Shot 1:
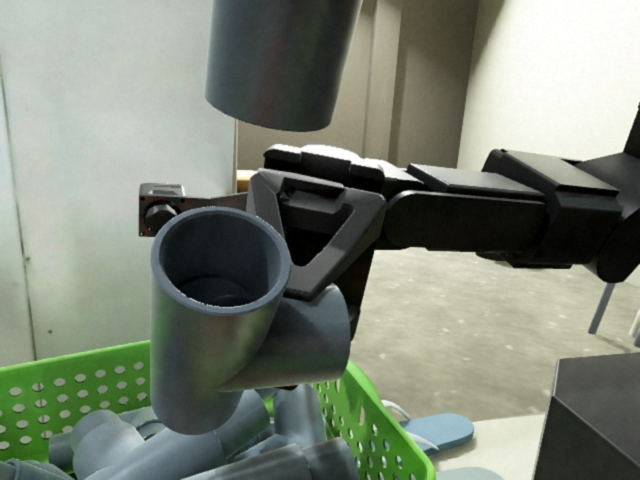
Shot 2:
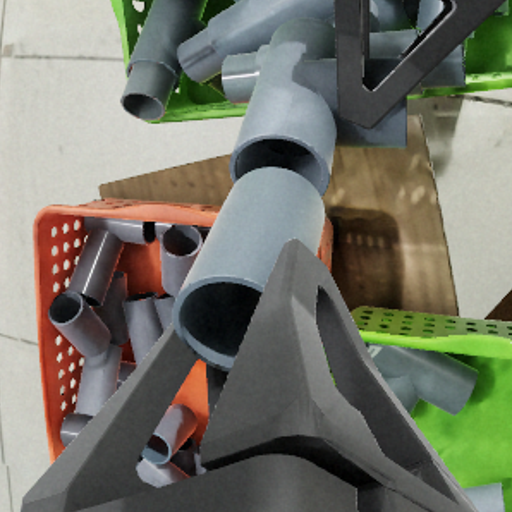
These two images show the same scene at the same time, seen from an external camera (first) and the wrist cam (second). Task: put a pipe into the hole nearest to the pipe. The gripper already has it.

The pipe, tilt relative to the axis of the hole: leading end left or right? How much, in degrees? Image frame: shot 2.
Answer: right, 4 deg

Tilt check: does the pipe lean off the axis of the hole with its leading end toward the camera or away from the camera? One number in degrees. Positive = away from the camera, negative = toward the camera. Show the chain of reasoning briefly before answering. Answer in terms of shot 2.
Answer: Leading end at (275, 211)
50 mm back along its center line: (239, 311)
If it were straight, that would be at (244, 344)
The difference has a component of 26.1 px toward the camera
At about 2.24 px/mm, that's 26.1 / 2.24 = 11.7 mm
Its back end leans asin(11.7 / 50) = 14° that way, so its leading end points away from the camera
So: 14

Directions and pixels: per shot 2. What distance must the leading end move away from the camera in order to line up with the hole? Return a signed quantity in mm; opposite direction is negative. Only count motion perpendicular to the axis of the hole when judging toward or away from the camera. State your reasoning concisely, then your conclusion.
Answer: Shot 2: leading end at (275, 211), hole at (278, 174)
Shot 1: leading end at (269, 106), hole at (224, 254)
Let g be the gap along the axis, d the offset away from shot 2's camera, and s the offset to the right in shot 2
s ≈ 1.8 mm
In shot 2 it looks 11.3 mm out along the axis: 0.66 g + 0.75 d = 11.3
In shot 1 it looks 37.1 mm out along the axis: 0.63 g - 0.77 d - 0.06 s = 37.1
Solving: g = 37.3 mm, d = -17.8 mm
So: 17.8
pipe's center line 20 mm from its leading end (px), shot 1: (285, 15)
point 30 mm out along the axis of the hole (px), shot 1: (241, 171)
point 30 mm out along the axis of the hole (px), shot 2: (265, 231)
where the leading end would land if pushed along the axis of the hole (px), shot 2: (292, 139)
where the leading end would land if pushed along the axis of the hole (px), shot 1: (244, 213)
